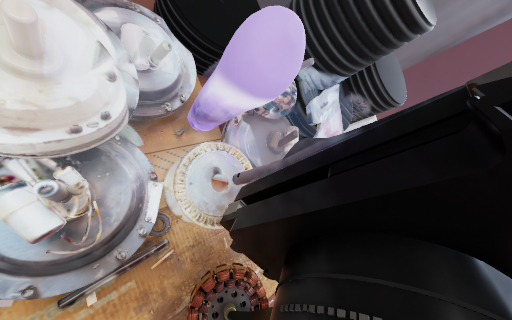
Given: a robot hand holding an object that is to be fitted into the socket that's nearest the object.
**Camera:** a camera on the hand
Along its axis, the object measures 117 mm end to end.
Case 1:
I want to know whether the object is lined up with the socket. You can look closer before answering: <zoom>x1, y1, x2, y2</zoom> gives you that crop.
<zoom>180, 130, 280, 230</zoom>
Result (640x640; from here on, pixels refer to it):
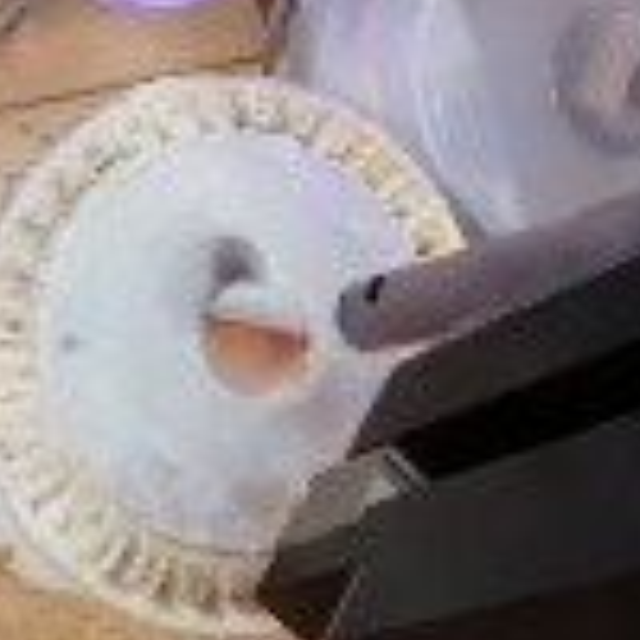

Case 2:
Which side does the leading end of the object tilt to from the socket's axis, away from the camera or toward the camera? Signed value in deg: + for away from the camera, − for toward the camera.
0

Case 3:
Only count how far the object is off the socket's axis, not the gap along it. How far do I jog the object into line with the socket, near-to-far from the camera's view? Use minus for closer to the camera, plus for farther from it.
+7.4 mm

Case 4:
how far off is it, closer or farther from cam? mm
closer, 7.4 mm

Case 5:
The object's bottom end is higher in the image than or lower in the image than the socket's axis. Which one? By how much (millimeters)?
0.7 mm lower
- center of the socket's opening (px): [258, 340]
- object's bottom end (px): [368, 317]
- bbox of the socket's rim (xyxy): [201, 280, 313, 401]
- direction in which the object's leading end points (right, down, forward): [-0.56, 0.21, 0.80]

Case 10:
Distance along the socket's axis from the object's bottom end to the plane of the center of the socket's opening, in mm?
Unclear from this far: roughly 57 to 87 mm. A closer look would help.
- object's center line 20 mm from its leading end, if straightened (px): [424, 303]
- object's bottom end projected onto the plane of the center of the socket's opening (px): [229, 350]
